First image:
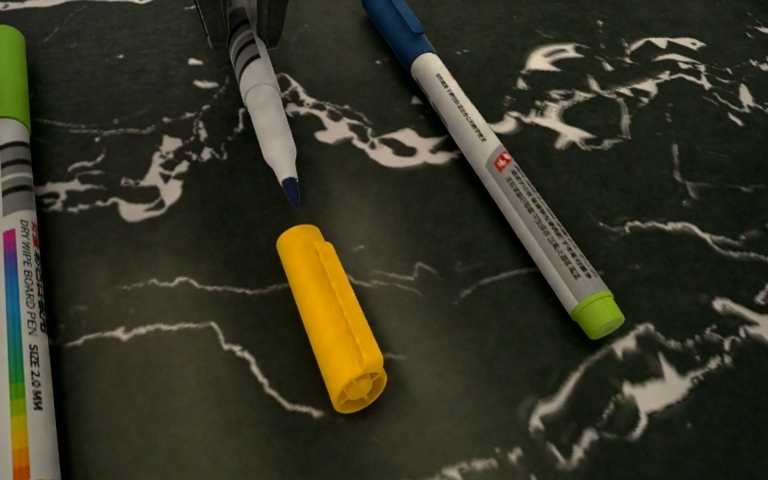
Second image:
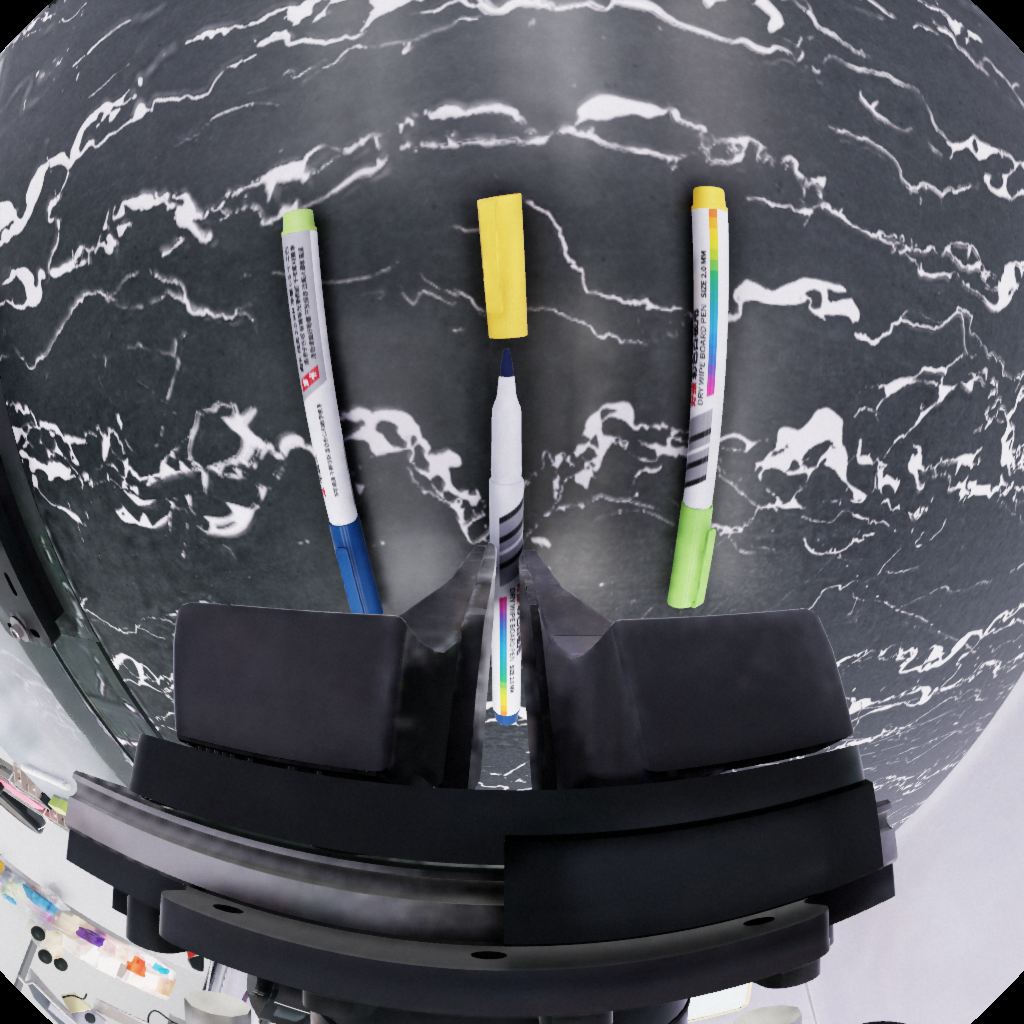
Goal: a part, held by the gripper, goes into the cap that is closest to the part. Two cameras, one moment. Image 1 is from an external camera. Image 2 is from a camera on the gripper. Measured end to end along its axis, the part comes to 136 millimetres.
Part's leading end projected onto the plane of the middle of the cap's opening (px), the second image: (506, 339)

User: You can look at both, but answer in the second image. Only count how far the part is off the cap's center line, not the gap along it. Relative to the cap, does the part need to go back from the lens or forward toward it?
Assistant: Back from the lens, 9.1 mm.

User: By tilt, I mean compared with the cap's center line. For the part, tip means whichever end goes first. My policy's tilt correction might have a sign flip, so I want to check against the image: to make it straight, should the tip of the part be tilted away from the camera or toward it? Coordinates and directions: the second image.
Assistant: The tip should be tilted toward the camera.

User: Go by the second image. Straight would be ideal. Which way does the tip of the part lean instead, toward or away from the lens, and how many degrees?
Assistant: Away from the lens, 3°
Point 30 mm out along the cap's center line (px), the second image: (514, 436)
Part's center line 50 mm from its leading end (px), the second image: (506, 520)

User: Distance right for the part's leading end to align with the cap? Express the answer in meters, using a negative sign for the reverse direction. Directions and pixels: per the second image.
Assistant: 0.0006
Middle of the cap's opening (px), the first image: (298, 239)
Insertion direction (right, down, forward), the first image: [0.39, 0.75, -0.54]
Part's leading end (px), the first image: (297, 206)
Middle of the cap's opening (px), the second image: (508, 336)
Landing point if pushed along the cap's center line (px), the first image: (300, 214)

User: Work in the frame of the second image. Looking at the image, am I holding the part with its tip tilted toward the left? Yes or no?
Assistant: No

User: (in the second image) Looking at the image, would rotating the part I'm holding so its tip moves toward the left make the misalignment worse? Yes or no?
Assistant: No
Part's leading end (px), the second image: (506, 348)
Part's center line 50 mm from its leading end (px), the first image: (252, 65)
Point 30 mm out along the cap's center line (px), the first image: (263, 154)

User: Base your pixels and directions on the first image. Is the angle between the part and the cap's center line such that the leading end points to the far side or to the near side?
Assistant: Far side
